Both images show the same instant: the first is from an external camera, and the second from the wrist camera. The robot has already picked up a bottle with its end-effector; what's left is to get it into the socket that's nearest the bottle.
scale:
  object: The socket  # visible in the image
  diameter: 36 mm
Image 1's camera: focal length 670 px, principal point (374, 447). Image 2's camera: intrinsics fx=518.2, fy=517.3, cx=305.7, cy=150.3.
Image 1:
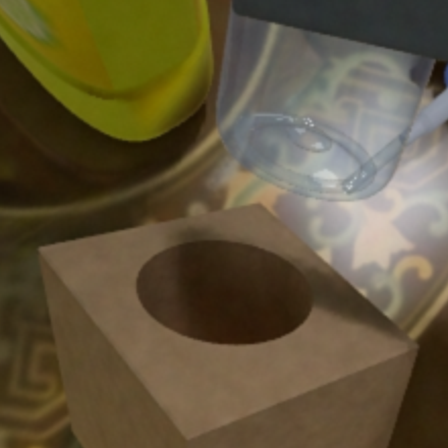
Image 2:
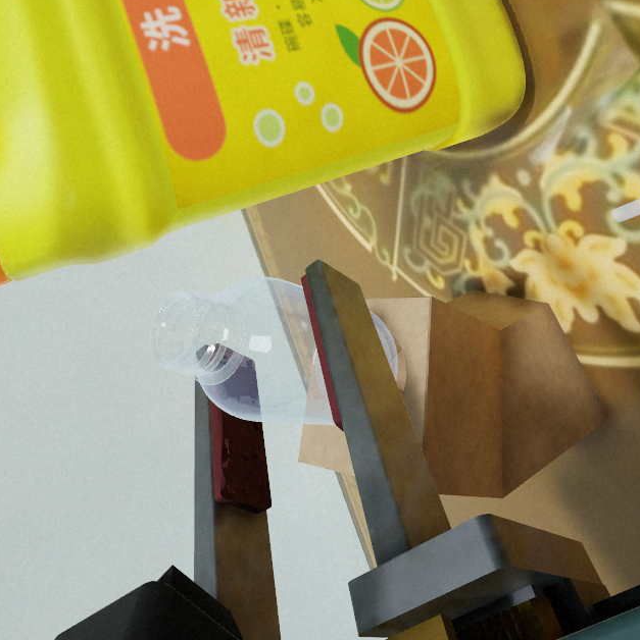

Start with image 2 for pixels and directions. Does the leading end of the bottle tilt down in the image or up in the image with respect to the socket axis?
up

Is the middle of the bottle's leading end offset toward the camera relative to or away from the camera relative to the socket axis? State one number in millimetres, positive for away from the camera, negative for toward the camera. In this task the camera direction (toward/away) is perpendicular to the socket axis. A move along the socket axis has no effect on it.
-15.6

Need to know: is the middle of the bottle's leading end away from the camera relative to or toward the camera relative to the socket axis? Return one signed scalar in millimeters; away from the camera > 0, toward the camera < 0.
-15.6

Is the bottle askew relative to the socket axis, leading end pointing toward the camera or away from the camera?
away

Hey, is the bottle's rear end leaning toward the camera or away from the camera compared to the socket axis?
toward
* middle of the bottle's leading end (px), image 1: (304, 157)
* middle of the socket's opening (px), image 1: (227, 288)
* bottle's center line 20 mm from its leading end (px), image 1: (332, 46)
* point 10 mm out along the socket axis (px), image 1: (229, 246)
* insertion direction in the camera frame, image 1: [-0.20, 0.66, 0.73]
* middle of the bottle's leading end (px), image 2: (353, 364)
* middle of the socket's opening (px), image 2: (364, 373)
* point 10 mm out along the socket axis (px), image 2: (347, 368)
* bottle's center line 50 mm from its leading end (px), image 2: (244, 342)
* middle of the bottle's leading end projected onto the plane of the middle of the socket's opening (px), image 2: (400, 377)
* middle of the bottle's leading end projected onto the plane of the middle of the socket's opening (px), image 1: (290, 272)
